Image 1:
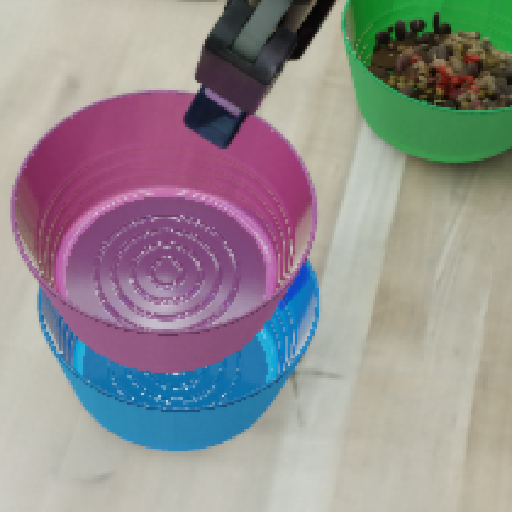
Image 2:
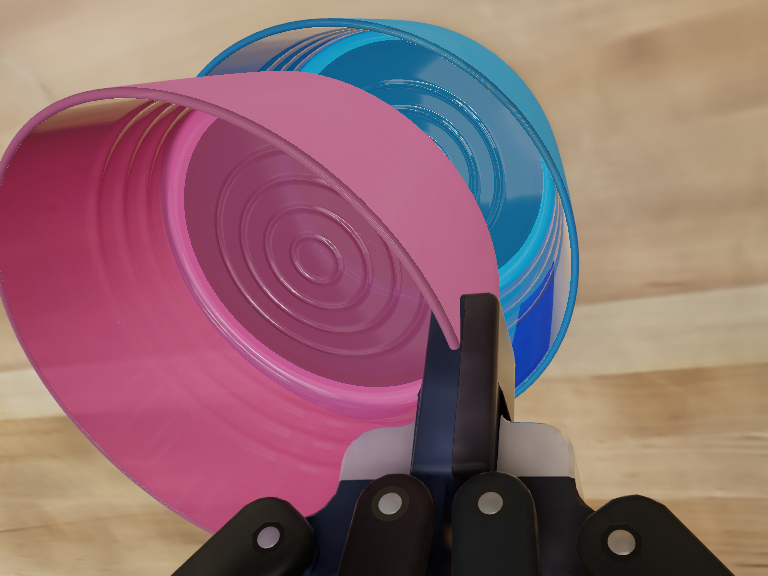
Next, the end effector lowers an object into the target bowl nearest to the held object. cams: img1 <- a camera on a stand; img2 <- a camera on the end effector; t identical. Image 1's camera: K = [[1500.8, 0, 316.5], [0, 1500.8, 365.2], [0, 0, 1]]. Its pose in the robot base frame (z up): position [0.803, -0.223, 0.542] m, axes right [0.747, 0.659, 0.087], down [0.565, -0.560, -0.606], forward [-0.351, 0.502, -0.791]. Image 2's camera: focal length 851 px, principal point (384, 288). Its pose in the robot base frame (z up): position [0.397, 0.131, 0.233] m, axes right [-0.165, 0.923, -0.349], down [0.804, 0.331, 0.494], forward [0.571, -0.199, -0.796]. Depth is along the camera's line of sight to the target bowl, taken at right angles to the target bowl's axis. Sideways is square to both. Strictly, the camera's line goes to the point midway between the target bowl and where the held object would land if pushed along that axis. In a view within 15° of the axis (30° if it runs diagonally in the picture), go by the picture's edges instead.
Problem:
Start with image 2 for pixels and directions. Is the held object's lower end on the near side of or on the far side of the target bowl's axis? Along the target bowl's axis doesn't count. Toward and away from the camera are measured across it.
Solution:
Near side

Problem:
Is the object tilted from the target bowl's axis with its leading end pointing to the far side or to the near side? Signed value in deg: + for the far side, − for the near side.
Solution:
-5

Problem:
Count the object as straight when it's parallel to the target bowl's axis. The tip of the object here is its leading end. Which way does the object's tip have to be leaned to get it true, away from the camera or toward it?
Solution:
Away

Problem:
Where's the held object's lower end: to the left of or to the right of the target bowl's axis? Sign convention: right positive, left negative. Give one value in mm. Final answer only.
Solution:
-5.4
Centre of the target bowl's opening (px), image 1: (179, 296)
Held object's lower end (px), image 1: (166, 278)
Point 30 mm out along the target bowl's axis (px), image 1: (180, 249)
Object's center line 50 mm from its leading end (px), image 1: (166, 204)
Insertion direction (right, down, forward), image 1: [-0.09, 0.61, 0.79]
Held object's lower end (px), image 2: (323, 251)
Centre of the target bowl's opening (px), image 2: (354, 246)
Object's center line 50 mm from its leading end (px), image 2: (208, 367)
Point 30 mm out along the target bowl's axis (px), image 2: (307, 304)
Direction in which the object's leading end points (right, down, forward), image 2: [0.43, -0.52, 0.74]
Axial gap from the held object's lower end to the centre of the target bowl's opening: 12.3 mm
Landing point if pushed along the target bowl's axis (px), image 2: (342, 230)
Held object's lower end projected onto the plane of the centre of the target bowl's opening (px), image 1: (166, 296)

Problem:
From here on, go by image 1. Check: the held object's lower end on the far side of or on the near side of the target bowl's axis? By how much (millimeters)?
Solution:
Near side, 0.4 mm
